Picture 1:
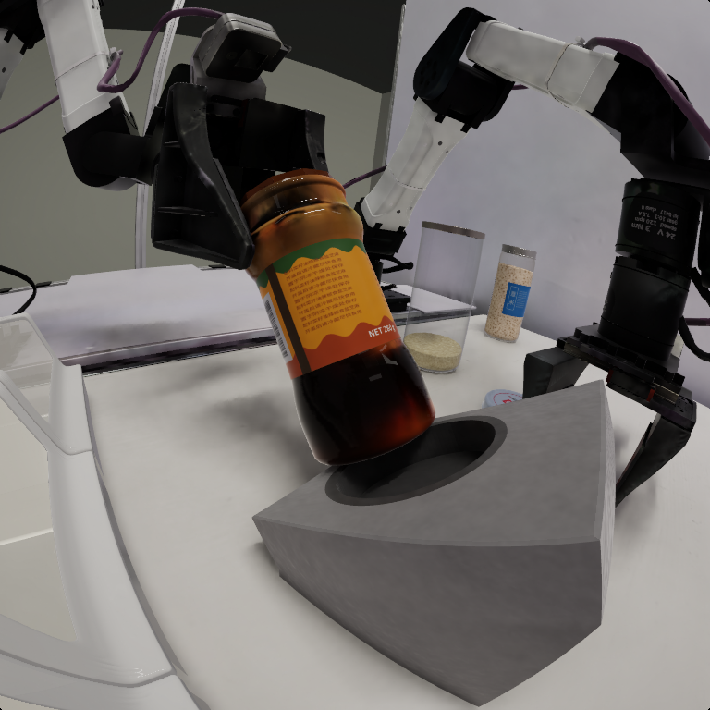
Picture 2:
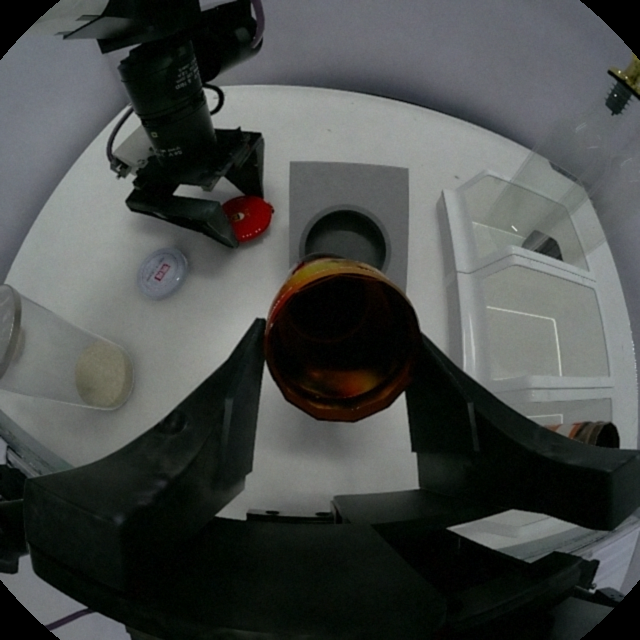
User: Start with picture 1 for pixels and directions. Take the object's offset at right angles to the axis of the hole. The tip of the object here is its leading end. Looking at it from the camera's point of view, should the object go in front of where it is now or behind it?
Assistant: front
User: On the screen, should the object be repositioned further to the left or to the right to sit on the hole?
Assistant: It should be repositioned further to the right.
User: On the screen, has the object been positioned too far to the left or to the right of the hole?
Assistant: It has been positioned too far to the left.
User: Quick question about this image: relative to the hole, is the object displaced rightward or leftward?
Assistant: It's displaced leftward.
